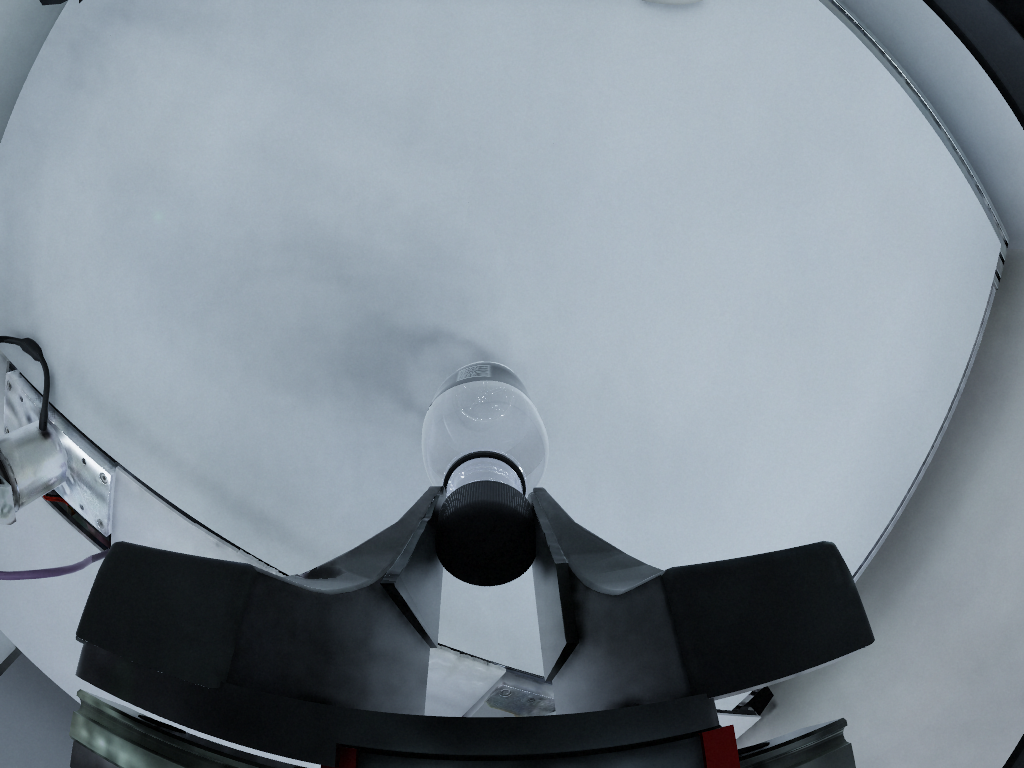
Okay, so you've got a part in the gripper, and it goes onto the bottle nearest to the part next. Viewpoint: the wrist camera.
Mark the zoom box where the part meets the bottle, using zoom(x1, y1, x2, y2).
zoom(420, 410, 570, 560)
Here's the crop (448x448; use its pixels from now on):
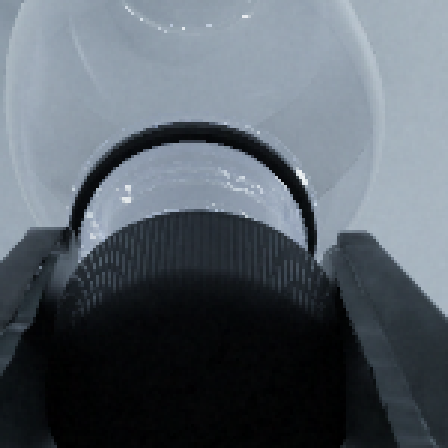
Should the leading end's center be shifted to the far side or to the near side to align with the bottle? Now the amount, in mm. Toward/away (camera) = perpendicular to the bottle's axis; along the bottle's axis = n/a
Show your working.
Leading end at [199, 338], bottle at [193, 297]
Gap along the axis ≈ 14.4 mm
Pushed straight on, it lands at [198, 273]
Its miss has a component of 24.4 px to the near side
Scale that way ≈ 7.65 px/mm
Offset = 24.4 / 7.65 = 3.2 mm
Answer: far side, 3.2 mm
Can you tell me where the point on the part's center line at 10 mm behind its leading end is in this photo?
[198, 390]
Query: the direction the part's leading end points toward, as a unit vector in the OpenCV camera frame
[-0.04, -0.23, 0.97]
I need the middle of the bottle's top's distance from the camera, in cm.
15.4 cm
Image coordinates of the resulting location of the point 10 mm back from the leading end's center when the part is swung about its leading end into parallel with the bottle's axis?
[200, 390]
